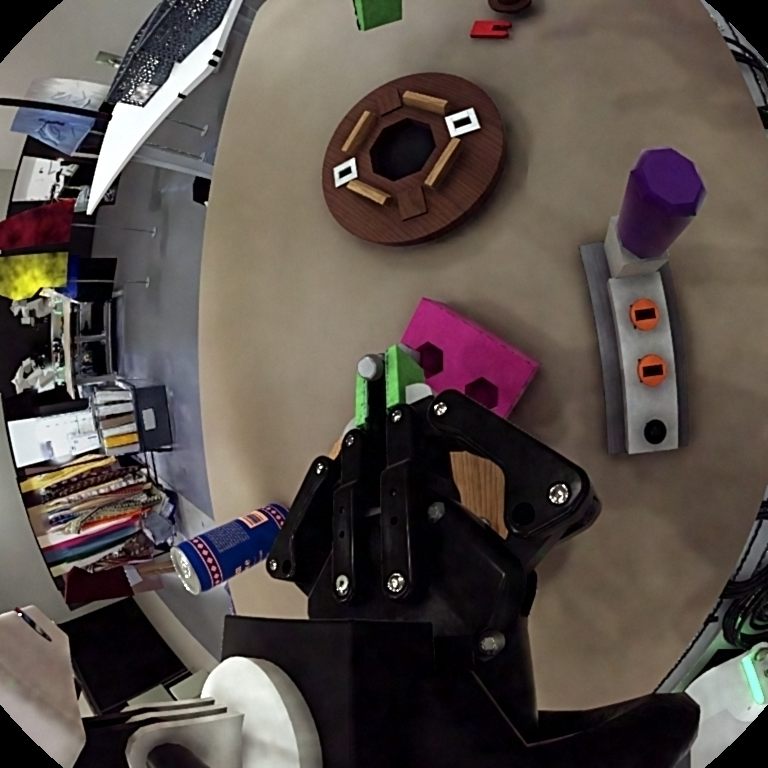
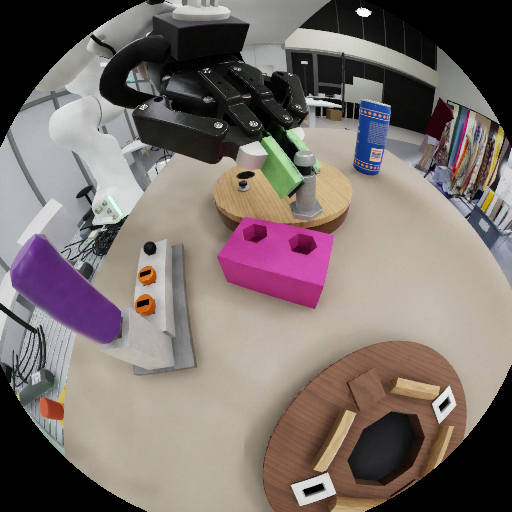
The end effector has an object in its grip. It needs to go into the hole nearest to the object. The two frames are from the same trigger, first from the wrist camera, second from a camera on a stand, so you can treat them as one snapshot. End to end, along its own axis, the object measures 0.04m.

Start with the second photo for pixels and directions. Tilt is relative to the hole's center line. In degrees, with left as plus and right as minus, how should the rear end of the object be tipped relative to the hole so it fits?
-3.5°
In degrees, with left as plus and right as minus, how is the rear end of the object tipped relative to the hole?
+3.5°
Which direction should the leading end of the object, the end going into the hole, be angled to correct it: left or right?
left
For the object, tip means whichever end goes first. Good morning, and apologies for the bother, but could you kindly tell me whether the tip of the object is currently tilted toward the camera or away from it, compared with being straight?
Away
